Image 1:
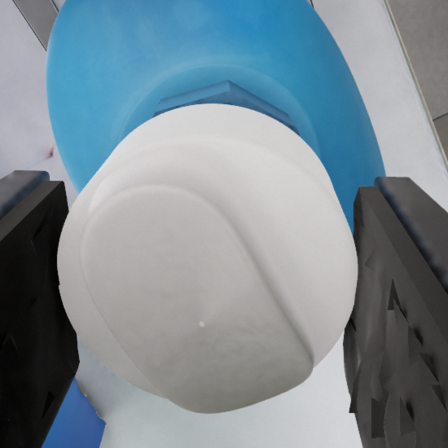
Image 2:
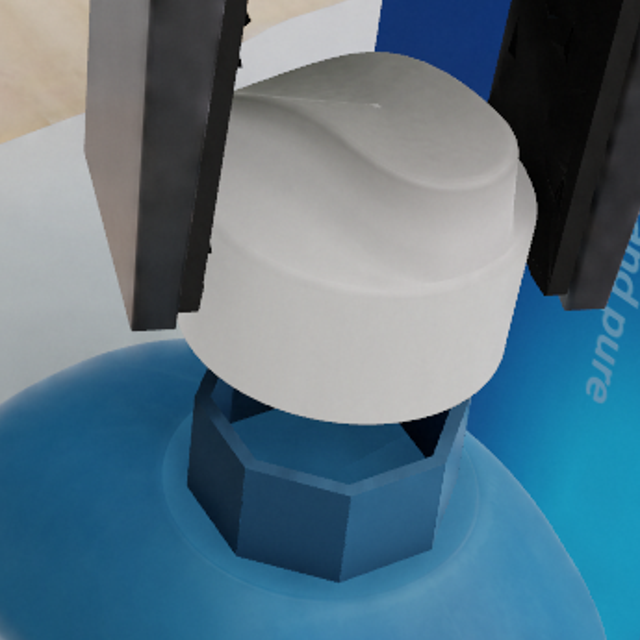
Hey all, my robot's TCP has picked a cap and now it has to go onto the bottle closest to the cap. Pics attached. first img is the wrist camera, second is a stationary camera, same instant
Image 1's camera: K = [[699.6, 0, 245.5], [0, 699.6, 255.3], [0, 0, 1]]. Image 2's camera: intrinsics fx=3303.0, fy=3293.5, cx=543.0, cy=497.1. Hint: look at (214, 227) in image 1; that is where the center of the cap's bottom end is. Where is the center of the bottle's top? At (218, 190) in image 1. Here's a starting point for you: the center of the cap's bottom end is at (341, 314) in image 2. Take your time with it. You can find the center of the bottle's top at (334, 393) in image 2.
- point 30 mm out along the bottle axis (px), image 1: (221, 272)
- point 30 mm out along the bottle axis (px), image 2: (365, 156)
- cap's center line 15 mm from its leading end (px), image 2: (362, 188)
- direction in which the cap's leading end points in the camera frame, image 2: [-0.17, 0.74, 0.66]
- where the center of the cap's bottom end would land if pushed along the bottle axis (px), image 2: (334, 373)
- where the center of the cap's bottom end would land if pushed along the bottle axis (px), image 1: (214, 209)
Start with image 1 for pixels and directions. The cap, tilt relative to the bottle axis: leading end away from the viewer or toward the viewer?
toward
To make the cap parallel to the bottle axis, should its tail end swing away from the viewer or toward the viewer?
toward
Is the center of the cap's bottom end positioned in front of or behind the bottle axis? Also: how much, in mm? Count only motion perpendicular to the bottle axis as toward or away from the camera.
behind, 3 mm
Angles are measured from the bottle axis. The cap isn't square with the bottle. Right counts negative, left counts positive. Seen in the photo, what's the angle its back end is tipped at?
3°
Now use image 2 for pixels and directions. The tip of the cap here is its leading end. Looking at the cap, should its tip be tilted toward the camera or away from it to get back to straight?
away
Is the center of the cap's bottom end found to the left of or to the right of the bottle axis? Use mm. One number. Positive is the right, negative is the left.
0
